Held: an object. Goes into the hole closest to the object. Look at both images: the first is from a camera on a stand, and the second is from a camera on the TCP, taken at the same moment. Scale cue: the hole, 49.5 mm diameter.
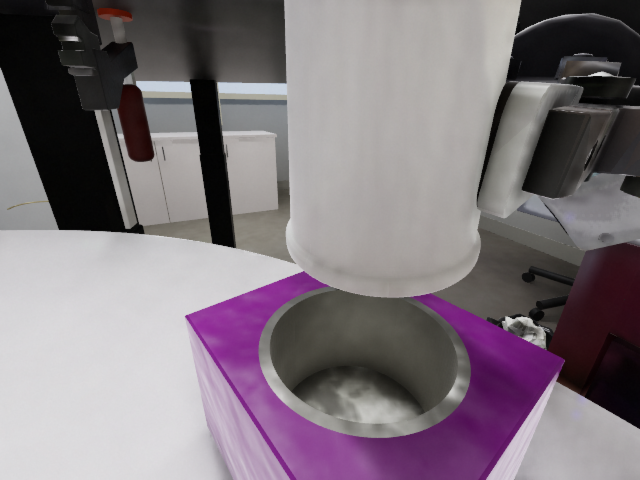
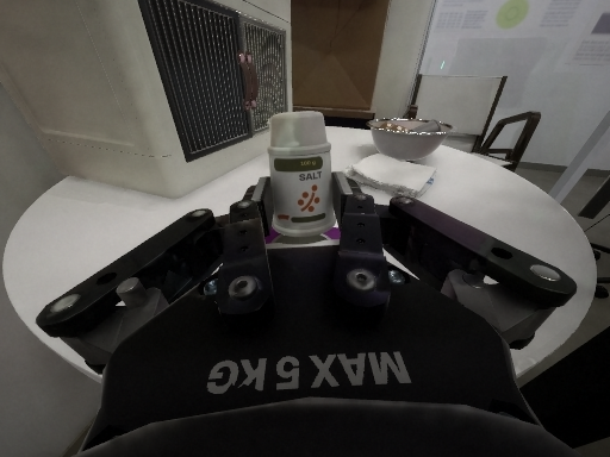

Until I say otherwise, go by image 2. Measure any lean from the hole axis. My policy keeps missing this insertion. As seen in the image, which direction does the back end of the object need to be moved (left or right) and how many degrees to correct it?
Right, 4 degrees
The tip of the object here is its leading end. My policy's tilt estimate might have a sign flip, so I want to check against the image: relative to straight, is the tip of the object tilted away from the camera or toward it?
The tip is tilted toward the camera.
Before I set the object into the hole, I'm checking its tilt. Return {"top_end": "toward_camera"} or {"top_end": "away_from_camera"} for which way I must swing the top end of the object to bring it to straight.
{"top_end": "toward_camera"}
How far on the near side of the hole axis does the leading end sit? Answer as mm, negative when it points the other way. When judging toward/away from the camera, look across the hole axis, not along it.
4.3
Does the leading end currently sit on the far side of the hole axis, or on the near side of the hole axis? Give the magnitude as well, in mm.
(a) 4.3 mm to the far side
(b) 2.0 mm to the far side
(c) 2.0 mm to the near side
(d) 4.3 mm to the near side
d
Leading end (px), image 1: (377, 238)
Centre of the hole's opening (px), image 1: (360, 338)
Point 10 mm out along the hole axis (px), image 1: (363, 308)
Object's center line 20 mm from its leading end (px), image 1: (382, 159)
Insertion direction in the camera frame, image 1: [-0.01, 0.92, 0.40]
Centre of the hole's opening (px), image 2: (303, 249)
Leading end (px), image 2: (303, 222)
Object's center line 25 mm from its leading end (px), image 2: (301, 187)
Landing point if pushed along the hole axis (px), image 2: (303, 253)
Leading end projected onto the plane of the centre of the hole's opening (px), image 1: (369, 330)
